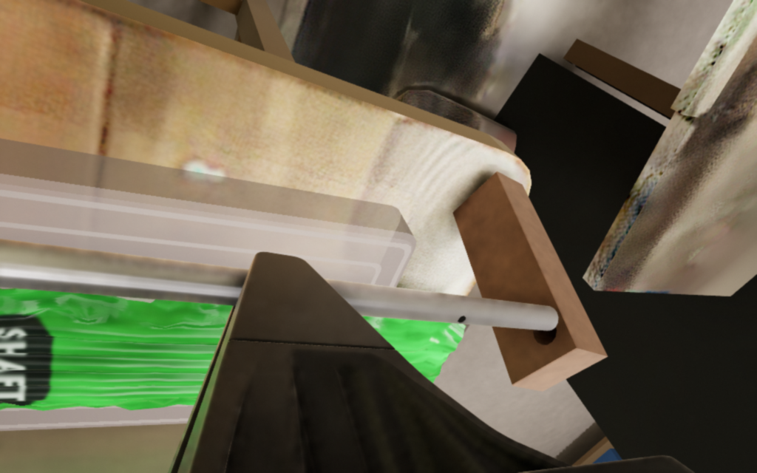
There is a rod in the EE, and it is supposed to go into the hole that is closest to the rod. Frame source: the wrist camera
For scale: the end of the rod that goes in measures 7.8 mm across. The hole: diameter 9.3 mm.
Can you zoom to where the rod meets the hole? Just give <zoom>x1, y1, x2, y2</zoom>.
<zoom>500, 270, 620, 390</zoom>
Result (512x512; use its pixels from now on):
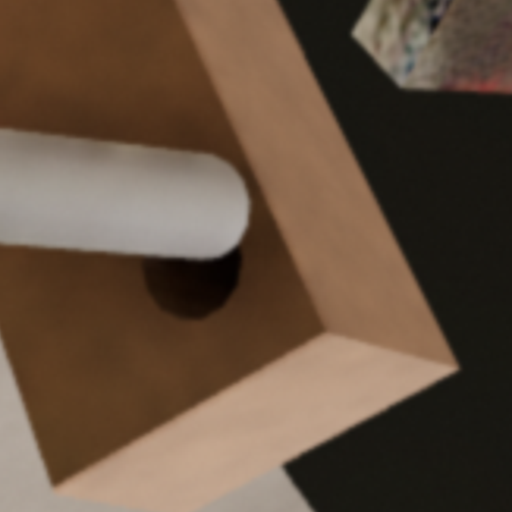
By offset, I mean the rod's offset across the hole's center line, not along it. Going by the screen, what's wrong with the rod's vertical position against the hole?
It's high
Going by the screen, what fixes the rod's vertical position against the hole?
Bring it lower
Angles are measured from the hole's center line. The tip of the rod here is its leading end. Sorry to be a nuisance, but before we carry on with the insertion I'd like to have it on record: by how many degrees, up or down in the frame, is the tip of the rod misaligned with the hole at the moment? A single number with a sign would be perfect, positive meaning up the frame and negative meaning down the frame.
+7.4°
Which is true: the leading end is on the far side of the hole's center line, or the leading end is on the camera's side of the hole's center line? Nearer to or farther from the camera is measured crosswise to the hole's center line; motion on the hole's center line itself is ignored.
camera's side
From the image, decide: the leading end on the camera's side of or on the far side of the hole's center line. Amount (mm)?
camera's side, 6.1 mm
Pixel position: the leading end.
(213, 207)
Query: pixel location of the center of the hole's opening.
(191, 261)
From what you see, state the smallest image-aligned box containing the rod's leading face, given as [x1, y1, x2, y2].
[170, 156, 257, 259]
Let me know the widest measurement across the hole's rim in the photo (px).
115 px
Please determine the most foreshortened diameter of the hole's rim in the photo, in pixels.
97 px
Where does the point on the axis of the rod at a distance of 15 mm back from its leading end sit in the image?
(78, 193)
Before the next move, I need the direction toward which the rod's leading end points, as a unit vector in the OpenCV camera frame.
[0.83, 0.16, 0.54]
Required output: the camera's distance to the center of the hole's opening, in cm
17.5 cm
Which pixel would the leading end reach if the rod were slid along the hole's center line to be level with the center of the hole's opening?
(271, 225)
